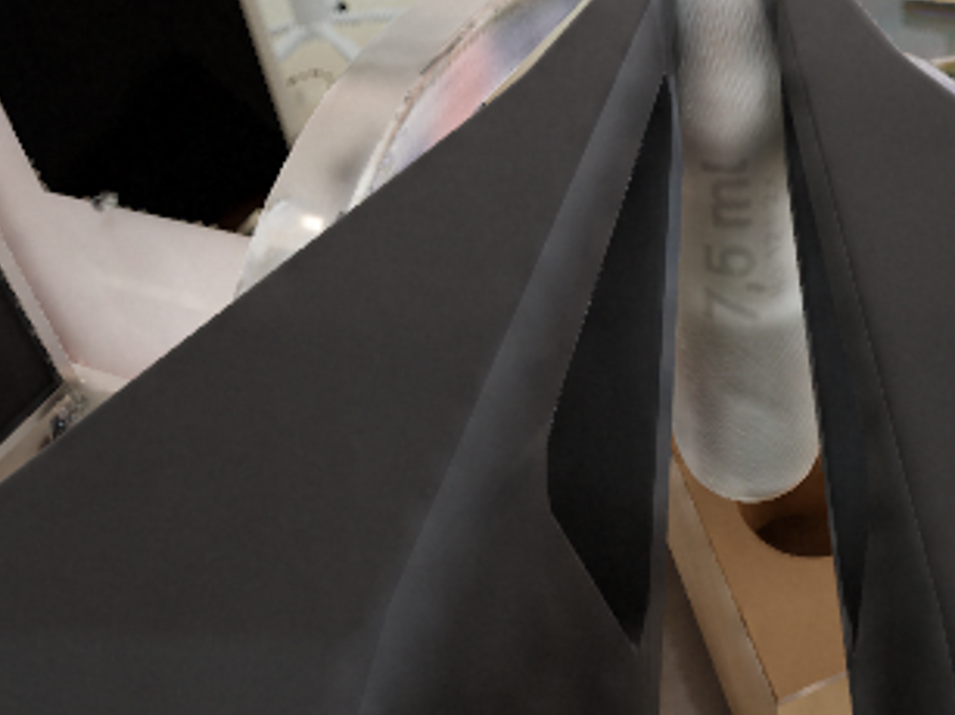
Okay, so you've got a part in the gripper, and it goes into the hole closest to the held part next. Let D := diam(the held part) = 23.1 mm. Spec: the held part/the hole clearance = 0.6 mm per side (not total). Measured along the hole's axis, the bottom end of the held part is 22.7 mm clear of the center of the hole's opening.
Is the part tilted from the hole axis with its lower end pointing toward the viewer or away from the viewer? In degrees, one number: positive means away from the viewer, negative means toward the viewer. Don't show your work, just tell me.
+7
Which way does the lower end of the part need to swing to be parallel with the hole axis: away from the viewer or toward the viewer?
toward
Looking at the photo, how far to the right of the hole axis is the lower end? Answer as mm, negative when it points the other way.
-8.8
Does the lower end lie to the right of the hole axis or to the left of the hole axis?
left
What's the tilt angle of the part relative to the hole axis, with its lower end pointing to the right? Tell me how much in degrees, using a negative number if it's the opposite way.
0
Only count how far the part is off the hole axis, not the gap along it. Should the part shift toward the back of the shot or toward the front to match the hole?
Toward the back
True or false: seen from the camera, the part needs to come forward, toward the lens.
False
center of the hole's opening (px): (804, 488)
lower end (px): (749, 438)
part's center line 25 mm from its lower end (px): (742, 335)
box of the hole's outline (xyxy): [734, 428, 877, 557]
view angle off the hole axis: 35°
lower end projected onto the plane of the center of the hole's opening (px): (752, 530)
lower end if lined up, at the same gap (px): (805, 397)
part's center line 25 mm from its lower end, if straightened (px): (744, 319)
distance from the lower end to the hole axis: 11.9 mm
